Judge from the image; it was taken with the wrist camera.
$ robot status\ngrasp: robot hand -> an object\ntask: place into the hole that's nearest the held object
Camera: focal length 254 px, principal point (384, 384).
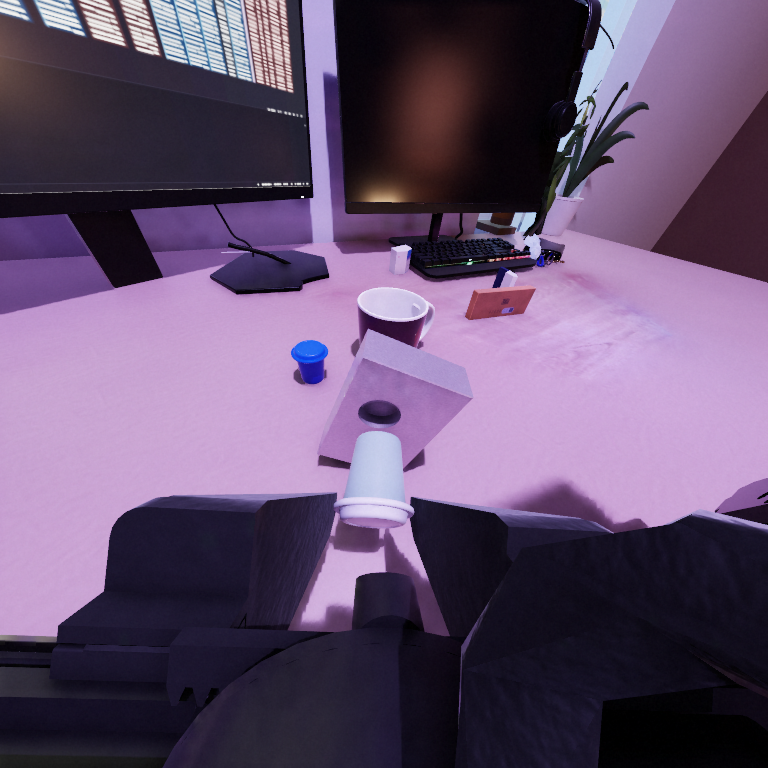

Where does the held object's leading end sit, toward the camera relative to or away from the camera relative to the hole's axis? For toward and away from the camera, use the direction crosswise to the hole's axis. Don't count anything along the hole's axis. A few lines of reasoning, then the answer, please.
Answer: Leading end at (378, 440), hole at (379, 414)
Gap along the axis ≈ 22.2 mm
Pushed straight in, it lands at (381, 410)
Its miss has a component of 4.7 px toward the camera
Scale that way ≈ 1.04 px/mm
Offset = 4.7 / 1.04 = 4.5 mm
Answer: Toward

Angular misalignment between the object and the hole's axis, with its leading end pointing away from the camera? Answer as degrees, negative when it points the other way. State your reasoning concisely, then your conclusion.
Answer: If it were straight, the object would be seen about 55° from end-on
It's seen about 65° from end-on
Its rear end leans 65 - 55 = 10° away from the camera, so its leading end points toward the camera
Answer: -10
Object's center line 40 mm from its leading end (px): (373, 519)
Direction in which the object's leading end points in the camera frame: [0.05, -0.79, 0.61]
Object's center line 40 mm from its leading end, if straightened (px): (372, 514)
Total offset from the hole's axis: 4.5 mm
